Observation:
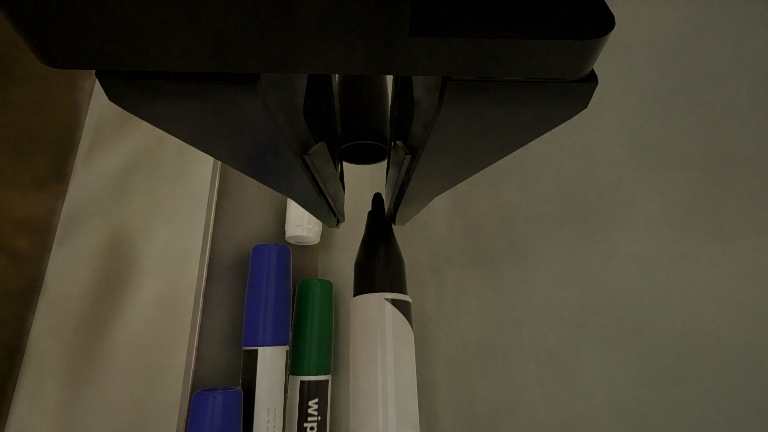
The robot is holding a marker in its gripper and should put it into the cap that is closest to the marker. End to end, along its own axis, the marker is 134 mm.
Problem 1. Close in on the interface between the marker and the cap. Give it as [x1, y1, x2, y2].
[320, 110, 490, 280]
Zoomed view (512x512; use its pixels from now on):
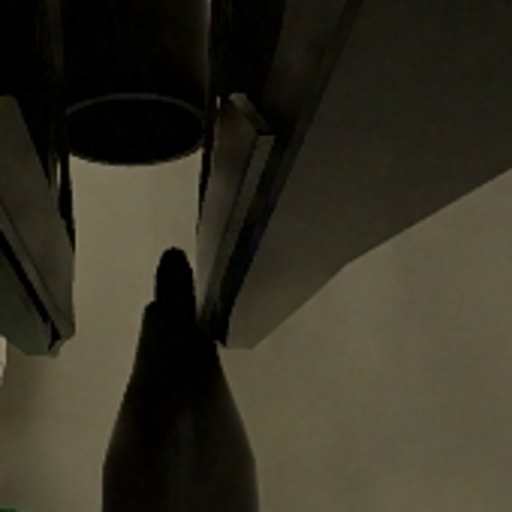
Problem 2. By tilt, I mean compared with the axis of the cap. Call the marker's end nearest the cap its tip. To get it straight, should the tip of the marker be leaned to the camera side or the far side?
Lean it 7° to the camera side.
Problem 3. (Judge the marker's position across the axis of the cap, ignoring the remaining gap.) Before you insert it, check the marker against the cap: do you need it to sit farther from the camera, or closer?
Closer
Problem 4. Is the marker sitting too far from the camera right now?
Yes
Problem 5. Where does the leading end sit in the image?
[173, 246]
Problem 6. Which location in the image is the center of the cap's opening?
[132, 131]
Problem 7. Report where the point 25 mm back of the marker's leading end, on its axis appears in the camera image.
[180, 473]
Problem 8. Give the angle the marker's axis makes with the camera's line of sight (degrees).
62 deg
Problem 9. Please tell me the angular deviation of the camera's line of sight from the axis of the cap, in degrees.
63 deg
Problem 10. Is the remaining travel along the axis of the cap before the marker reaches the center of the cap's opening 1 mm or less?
No
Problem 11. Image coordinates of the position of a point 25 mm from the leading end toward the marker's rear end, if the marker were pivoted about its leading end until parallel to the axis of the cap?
[177, 481]
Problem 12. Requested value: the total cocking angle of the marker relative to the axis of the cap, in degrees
7 deg
